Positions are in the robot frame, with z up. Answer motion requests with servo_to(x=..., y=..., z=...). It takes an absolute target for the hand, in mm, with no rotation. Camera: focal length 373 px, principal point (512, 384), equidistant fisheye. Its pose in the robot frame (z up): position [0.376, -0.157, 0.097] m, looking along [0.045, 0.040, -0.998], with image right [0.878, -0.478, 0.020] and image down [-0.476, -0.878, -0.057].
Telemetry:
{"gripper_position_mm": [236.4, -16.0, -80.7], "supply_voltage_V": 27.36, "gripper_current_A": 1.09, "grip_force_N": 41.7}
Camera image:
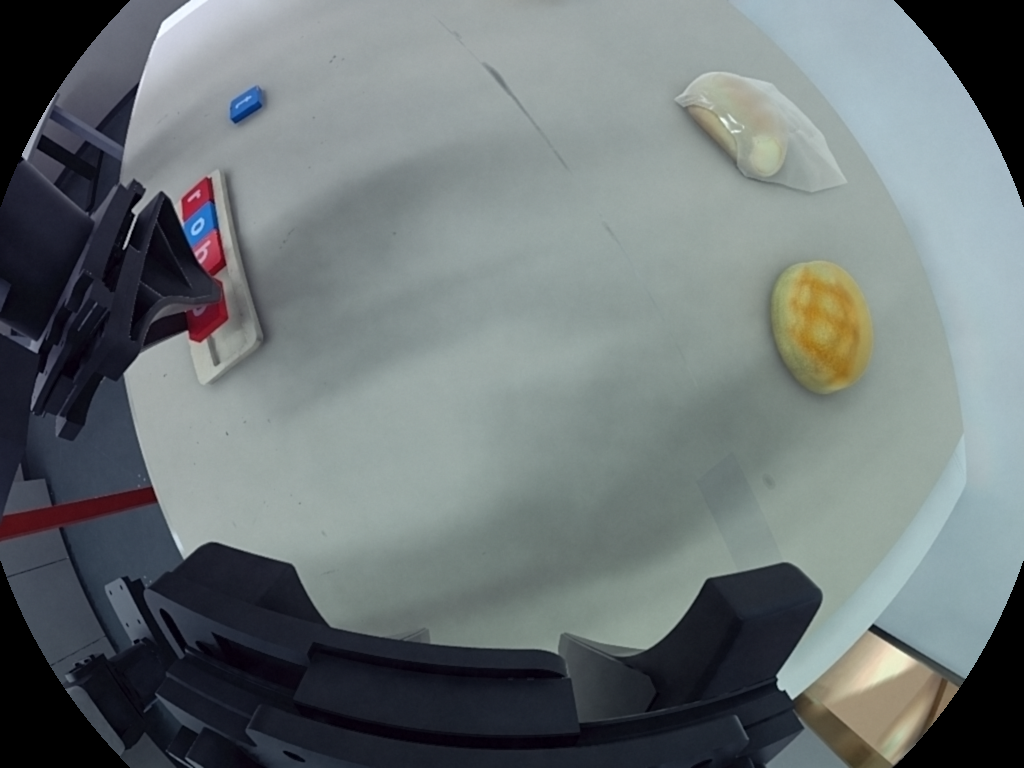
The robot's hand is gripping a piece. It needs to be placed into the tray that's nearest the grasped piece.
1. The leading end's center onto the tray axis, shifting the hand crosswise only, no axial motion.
servo_to(x=234.6, y=-11.2, z=-80.7)
